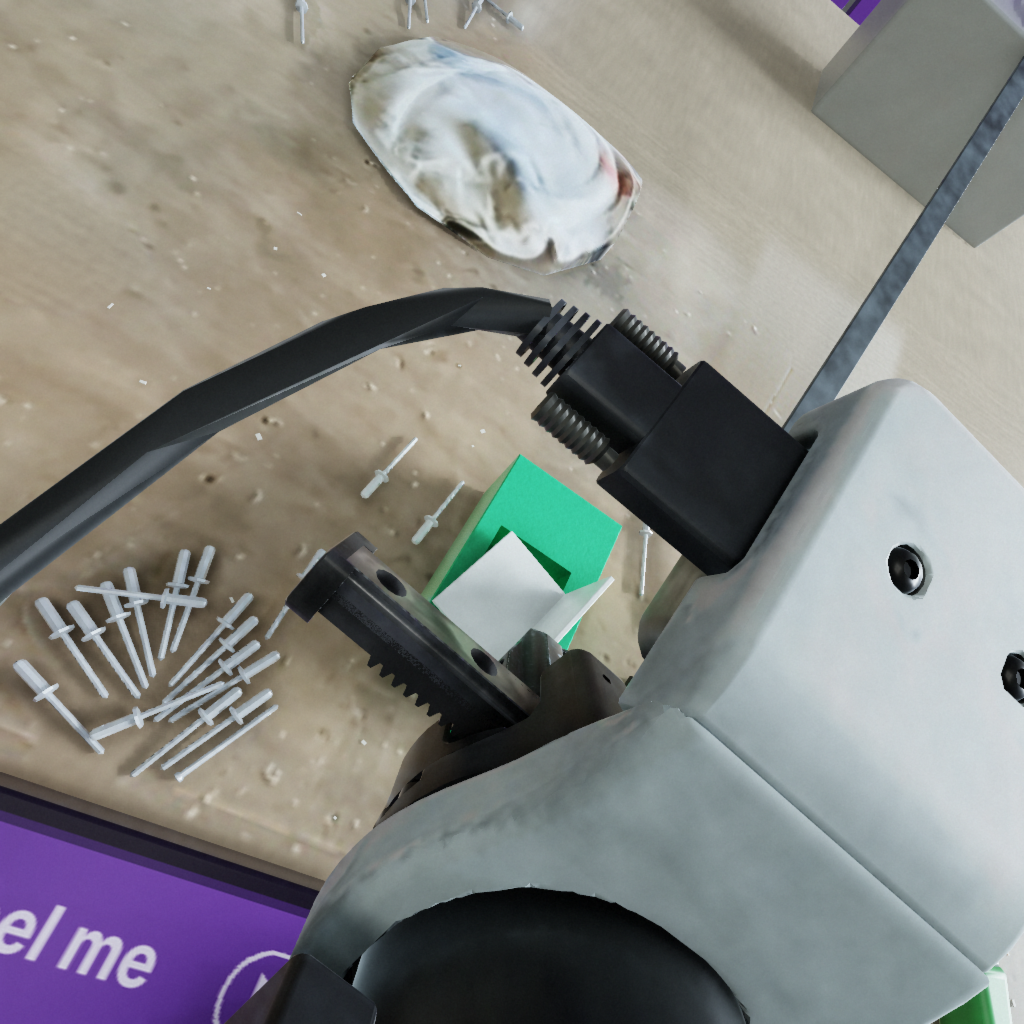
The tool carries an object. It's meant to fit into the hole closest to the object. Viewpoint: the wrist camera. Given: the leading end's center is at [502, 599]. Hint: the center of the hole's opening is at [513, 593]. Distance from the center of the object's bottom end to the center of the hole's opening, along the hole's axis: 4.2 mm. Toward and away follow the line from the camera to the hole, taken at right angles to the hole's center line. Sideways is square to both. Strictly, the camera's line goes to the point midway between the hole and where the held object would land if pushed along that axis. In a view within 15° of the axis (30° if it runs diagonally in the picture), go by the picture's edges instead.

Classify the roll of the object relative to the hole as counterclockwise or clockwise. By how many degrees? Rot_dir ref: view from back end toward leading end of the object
Clockwise, 17 degrees
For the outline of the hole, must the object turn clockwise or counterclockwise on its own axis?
Counterclockwise
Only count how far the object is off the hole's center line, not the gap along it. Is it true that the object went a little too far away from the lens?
No
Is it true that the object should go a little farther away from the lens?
Yes
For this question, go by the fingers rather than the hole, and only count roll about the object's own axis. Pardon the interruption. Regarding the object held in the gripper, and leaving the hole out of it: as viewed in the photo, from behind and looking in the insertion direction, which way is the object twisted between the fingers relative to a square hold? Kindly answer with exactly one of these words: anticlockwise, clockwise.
clockwise
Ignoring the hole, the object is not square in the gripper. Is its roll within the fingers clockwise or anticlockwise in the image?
Clockwise
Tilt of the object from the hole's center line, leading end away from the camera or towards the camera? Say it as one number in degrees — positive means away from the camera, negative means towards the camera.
-1
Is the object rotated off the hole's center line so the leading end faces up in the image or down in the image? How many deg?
Up, 1 degree
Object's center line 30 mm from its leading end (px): [538, 582]
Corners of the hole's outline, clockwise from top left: [501, 524], [571, 572], [526, 667], [447, 616]
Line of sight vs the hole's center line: 25 degrees
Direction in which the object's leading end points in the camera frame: [-0.40, 0.32, 0.86]
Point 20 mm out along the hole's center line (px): [535, 581]
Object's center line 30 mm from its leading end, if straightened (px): [536, 581]
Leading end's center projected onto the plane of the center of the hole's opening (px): [498, 602]
